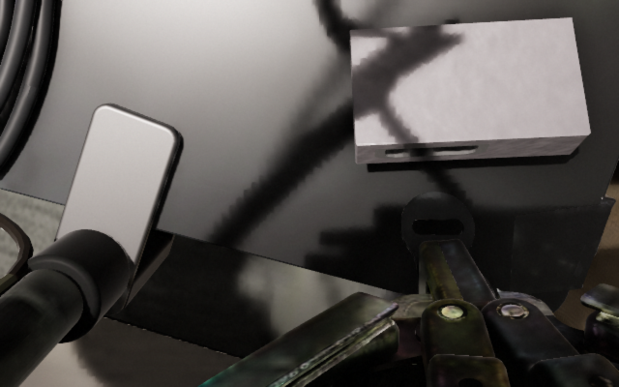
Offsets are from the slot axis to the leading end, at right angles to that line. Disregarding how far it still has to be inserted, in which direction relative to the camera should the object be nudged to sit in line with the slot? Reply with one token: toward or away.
toward
